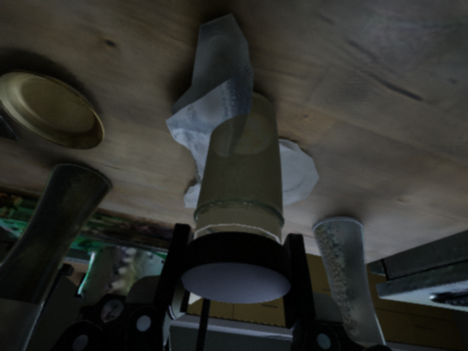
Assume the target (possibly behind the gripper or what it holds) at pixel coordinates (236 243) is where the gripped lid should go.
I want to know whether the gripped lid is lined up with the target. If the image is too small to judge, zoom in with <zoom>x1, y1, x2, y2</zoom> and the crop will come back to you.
<zoom>120, 161, 310, 351</zoom>
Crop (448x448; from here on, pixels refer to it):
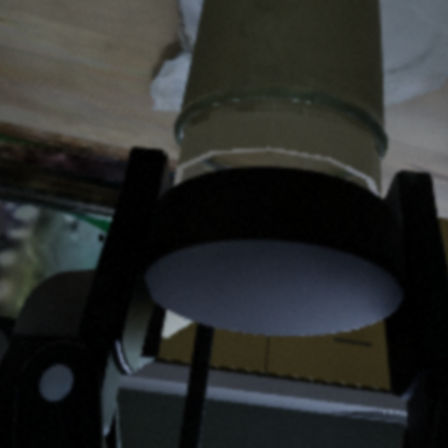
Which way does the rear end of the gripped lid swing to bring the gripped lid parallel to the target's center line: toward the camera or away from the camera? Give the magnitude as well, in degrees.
away, 8.1°
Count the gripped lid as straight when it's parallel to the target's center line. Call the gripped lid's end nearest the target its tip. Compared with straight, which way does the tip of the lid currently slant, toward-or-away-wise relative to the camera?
Away from the camera
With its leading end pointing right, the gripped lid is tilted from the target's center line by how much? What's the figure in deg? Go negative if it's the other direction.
-1.3
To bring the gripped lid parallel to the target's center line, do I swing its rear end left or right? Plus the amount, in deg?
left, 1.3°
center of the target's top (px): [275, 193]
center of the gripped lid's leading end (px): [275, 229]
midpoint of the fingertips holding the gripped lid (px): [278, 170]
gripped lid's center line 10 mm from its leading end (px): [272, 278]
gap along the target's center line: 7.5 mm
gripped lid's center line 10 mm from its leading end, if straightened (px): [271, 280]
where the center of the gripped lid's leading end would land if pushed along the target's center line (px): [278, 194]
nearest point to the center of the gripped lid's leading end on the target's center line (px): [272, 228]
